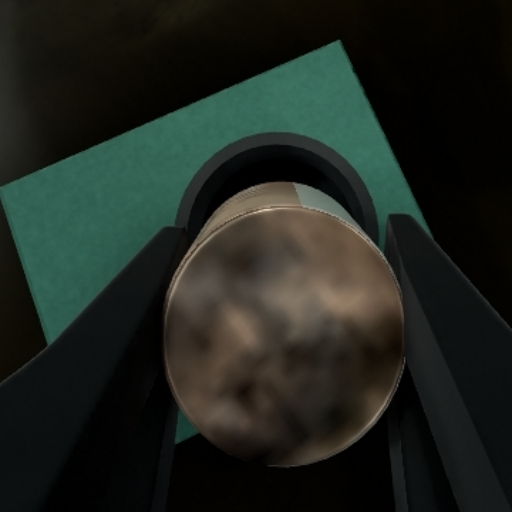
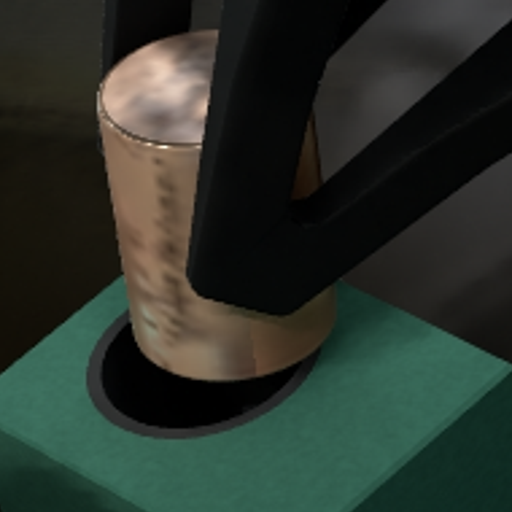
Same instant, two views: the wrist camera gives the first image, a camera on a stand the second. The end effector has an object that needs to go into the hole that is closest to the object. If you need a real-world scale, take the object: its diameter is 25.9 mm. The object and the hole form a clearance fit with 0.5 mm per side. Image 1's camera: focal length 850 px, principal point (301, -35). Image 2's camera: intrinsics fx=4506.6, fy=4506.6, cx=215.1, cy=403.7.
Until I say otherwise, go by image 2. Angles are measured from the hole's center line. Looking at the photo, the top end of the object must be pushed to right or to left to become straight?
left

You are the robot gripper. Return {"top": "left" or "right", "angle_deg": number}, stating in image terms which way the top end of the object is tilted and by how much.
{"top": "right", "angle_deg": 8}

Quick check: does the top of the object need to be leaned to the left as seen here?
Yes.

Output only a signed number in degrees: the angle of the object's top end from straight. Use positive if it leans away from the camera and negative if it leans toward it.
3

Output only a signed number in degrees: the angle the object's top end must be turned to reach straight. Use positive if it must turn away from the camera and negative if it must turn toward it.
-3

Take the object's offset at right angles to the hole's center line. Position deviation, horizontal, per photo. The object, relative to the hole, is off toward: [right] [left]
Right

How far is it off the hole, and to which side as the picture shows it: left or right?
5.1 mm to the right

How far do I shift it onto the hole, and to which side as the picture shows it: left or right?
5.1 mm to the left

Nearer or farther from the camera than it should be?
farther
